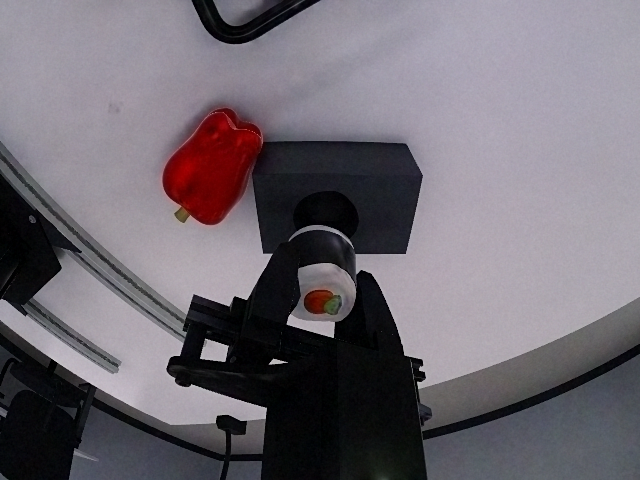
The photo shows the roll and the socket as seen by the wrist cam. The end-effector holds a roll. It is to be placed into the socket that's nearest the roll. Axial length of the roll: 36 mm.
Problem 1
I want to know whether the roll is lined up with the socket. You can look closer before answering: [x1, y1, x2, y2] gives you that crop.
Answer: [230, 150, 410, 330]
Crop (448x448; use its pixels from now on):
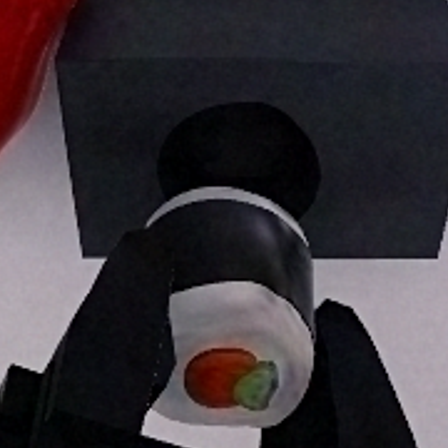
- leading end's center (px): [225, 249]
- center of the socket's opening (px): [241, 173]
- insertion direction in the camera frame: [0.00, -0.66, 0.76]
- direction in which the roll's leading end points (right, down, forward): [0.01, -0.65, 0.76]
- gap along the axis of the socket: 27 mm
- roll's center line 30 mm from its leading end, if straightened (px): [225, 368]
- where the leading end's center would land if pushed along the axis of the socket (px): [225, 168]
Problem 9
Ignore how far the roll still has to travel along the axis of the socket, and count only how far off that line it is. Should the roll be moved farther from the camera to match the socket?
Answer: Yes
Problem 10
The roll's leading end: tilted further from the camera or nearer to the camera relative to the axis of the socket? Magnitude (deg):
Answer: 0°
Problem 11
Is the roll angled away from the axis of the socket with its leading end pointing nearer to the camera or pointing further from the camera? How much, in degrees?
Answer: 0°
